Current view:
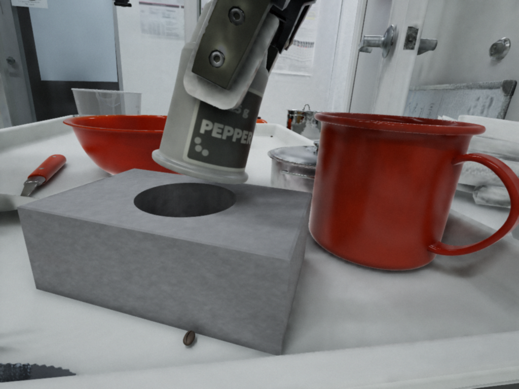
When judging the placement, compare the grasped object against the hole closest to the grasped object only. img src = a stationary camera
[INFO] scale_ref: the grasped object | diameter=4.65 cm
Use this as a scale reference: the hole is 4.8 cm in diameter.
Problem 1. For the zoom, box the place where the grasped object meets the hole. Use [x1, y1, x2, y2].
[100, 20, 360, 280]
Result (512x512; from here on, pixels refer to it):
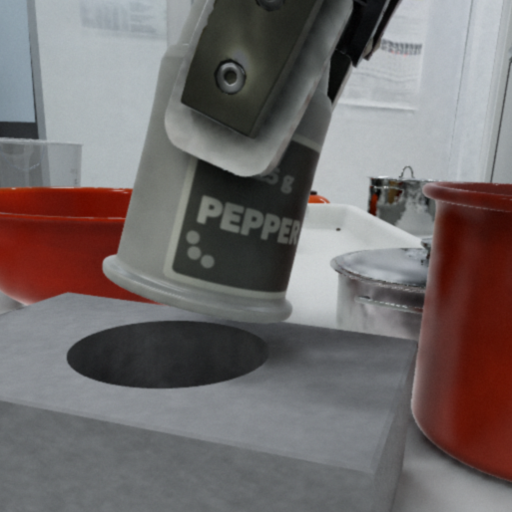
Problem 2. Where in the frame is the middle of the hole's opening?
(172, 349)
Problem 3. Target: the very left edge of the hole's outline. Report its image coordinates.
(68, 351)
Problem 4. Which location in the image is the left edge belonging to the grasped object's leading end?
(102, 269)
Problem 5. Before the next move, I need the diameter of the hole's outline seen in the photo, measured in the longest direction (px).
202
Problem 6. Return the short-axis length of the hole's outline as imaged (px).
68
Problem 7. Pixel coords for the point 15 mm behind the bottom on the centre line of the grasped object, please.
(214, 233)
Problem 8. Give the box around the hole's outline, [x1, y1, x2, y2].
[67, 320, 269, 388]
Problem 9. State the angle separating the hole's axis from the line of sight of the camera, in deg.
70
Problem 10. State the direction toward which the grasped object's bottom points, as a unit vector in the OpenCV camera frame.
[-0.28, 0.93, 0.23]
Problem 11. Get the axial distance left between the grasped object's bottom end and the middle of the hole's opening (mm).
13.6
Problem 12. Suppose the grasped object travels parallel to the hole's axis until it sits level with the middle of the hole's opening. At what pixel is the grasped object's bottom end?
(200, 344)
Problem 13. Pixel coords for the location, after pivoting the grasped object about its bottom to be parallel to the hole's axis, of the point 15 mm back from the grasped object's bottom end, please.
(199, 231)
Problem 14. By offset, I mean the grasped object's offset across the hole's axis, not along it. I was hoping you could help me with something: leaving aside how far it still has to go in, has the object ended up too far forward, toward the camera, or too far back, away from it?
back
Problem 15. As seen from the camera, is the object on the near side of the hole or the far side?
far
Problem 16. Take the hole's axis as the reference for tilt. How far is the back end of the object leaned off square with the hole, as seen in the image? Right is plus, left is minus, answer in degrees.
14°
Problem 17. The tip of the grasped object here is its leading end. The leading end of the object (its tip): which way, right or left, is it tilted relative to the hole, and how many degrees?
Left, 14°
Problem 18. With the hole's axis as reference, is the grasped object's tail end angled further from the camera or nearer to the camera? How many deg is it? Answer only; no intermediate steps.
2 degrees further
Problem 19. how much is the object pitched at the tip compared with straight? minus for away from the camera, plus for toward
+2°
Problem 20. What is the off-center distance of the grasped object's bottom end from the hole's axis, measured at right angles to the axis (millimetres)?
7.6
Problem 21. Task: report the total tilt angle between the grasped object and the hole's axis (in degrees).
14
